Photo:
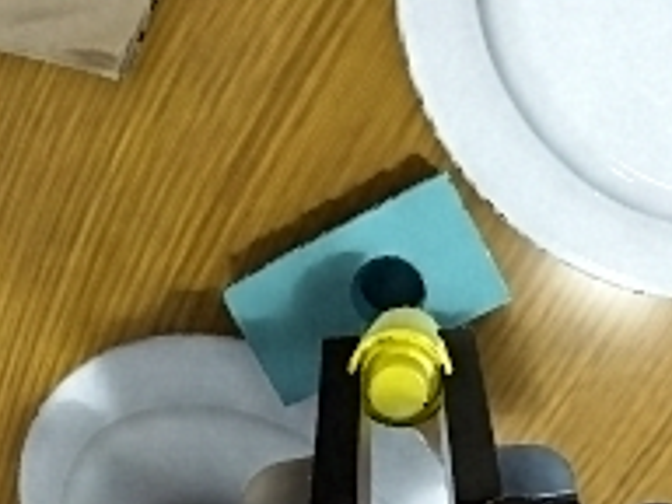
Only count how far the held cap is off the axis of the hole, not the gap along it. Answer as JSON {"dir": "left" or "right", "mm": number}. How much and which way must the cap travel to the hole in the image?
{"dir": "left", "mm": 6.0}

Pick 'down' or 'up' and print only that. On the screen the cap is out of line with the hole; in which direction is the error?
down

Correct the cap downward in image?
No

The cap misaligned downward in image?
Yes
